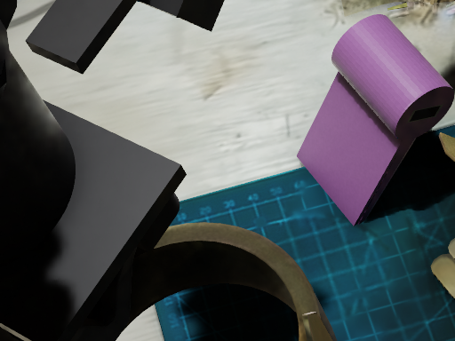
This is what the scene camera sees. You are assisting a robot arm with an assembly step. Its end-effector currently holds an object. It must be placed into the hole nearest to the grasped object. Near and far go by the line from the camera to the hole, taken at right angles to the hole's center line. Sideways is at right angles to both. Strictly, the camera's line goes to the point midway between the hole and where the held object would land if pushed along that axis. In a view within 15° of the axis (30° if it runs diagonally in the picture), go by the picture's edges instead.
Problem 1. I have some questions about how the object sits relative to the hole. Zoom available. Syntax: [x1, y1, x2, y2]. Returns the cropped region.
[355, 80, 455, 180]
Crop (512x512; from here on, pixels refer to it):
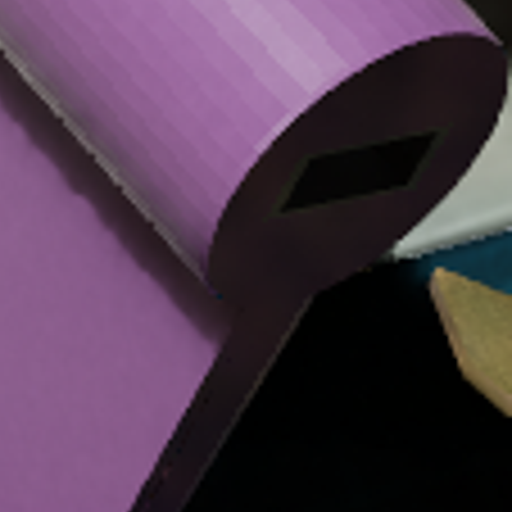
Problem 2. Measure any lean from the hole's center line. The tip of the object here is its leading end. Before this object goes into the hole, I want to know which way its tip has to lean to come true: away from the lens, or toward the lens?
Toward the lens
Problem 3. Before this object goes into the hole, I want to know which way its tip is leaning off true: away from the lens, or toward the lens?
Away from the lens
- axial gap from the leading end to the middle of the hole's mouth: 10 mm
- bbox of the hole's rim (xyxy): [279, 131, 438, 213]
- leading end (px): [434, 277]
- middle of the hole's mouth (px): [359, 171]
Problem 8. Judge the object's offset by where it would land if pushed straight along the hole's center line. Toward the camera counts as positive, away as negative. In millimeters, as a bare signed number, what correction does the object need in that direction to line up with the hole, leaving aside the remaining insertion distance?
2
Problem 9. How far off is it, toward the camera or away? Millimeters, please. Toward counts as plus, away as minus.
-2 mm
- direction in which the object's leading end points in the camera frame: [-0.59, -0.59, 0.54]
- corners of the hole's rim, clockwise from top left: [311, 158], [438, 131], [406, 185], [279, 213]
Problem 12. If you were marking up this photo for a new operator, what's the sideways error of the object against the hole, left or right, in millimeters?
Left, 1 mm
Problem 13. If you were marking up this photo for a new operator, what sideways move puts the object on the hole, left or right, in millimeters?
Right, 1 mm
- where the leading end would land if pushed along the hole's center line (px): [355, 188]
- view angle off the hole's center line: 64.3°
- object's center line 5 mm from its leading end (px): [479, 316]
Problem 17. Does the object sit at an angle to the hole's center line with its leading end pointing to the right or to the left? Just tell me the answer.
left
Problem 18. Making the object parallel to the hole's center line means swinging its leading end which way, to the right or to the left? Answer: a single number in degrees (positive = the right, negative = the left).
6.3
